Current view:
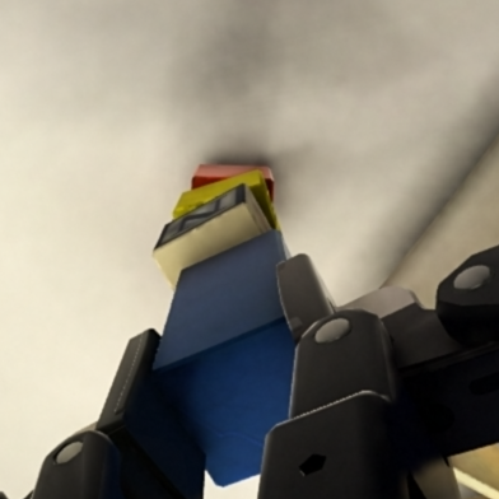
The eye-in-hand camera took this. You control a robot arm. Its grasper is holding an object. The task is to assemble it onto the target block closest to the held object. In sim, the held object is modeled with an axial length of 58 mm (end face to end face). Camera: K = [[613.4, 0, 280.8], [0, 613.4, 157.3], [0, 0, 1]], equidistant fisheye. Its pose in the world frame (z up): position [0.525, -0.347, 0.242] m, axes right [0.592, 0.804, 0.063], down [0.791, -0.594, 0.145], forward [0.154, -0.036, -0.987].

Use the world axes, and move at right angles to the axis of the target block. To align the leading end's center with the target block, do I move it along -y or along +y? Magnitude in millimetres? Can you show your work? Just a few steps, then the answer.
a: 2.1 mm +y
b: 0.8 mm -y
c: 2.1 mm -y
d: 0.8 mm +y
Move right ≈ -7.1 mm, along [0.62, 0.78, 0.00]
Move farther from the camera ≈ -5.5 mm, along [0.78, -0.62, 0.00]
y: -7.1 × 0.78 + -5.5 × -0.62 = -2.1 mm
Answer: c

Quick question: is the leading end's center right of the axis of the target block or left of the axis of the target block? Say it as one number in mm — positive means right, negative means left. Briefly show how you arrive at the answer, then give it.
Leading end at (250, 295), target block at (224, 274)
Gap along the axis ≈ 1.3 mm
Pushed straight on, it lands at (250, 293)
Its miss has a component of 26.3 px right
Scale that way ≈ 3.73 px/mm
Offset = 26.3 / 3.73 = 7.1 mm
Answer: +7.1

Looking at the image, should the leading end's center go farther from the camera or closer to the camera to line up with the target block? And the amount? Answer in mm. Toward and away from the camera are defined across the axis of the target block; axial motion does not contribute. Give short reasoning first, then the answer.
Leading end at (250, 295), target block at (224, 274)
Gap along the axis ≈ 1.3 mm
Pushed straight on, it lands at (250, 293)
Its miss has a component of 19.3 px farther from the camera
Scale that way ≈ 3.48 px/mm
Offset = 19.3 / 3.48 = 5.5 mm
Answer: Closer, 5.5 mm

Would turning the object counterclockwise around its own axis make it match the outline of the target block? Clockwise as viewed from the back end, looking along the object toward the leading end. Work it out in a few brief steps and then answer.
Across its leading end, its midline runs from (201, 316) to (300, 273)
Matched to the target block, that would run from (202, 319) to (298, 270)
So it's rolled about 4° clockwise
Answer: Yes

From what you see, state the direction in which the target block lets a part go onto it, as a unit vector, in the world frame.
[0.00, 0.00, -1.00]

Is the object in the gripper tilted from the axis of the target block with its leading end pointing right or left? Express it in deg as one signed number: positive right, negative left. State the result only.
0

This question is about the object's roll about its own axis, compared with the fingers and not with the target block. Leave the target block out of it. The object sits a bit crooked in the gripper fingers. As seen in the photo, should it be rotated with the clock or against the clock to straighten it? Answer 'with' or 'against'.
against

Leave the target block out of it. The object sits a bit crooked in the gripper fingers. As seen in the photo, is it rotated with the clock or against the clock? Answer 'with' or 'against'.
with

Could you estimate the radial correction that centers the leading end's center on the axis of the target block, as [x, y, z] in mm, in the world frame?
[-8.7, -2.1, 0.0]

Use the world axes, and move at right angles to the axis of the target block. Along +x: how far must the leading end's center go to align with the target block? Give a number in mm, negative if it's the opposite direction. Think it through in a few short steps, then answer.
Move right ≈ -7.1 mm, along [0.62, 0.78, 0.00]
Move farther from the camera ≈ -5.5 mm, along [0.78, -0.62, 0.00]
x: -7.1 × 0.62 + -5.5 × 0.78 = -8.7 mm
Answer: -8.7

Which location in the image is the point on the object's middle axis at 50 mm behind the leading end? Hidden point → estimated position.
(253, 388)

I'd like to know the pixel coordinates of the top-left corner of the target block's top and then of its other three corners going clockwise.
(148, 252), (246, 200), (298, 294), (203, 341)

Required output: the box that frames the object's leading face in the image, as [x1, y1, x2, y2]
[176, 226, 321, 359]

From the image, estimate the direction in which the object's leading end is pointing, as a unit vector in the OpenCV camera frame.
[-0.06, -0.14, 0.99]

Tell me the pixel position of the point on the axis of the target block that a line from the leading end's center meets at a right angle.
(223, 275)
